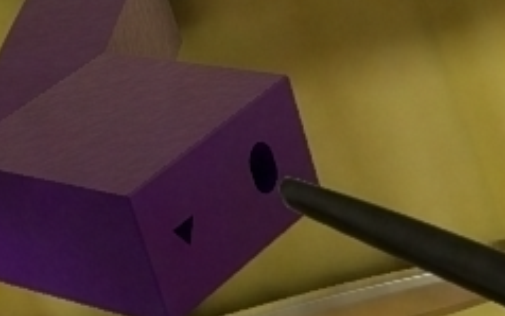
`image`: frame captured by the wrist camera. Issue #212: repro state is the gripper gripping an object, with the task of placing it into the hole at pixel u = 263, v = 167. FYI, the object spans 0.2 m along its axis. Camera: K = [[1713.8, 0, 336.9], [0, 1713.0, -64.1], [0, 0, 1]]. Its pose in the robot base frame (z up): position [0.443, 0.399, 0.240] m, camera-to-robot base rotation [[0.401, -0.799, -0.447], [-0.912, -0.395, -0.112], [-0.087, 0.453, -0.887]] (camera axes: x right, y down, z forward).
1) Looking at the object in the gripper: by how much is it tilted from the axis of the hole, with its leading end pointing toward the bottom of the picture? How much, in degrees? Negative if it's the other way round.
-7
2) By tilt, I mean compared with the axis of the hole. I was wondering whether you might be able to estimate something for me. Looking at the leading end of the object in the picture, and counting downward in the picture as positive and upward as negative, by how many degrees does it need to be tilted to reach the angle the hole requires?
+7°
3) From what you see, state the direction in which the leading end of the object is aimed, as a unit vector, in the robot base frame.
[-0.48, 0.56, -0.67]
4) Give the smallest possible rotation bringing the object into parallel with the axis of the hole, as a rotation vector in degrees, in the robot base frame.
[7, 7, 0]
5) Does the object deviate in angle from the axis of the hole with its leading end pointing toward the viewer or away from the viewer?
away
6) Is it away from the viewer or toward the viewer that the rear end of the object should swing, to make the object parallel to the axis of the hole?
away
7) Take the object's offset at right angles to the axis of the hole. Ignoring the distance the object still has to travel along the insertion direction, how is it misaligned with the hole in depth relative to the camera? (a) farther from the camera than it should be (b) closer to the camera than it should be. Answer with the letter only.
b
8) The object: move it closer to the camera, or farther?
Farther
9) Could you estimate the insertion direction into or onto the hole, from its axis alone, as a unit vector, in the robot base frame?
[-0.56, 0.63, -0.53]
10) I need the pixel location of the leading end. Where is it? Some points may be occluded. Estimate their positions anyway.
(283,190)
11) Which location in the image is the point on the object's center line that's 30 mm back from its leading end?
(460,261)
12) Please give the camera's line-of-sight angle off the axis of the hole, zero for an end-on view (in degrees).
48 degrees
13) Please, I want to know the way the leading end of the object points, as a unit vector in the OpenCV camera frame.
[-0.65, -0.14, 0.75]
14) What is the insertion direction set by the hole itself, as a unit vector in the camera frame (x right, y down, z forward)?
[-0.76, -0.04, 0.65]
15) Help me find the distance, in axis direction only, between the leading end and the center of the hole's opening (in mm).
19.7 mm
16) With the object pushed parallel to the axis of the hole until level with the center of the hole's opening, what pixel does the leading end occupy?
(167,168)
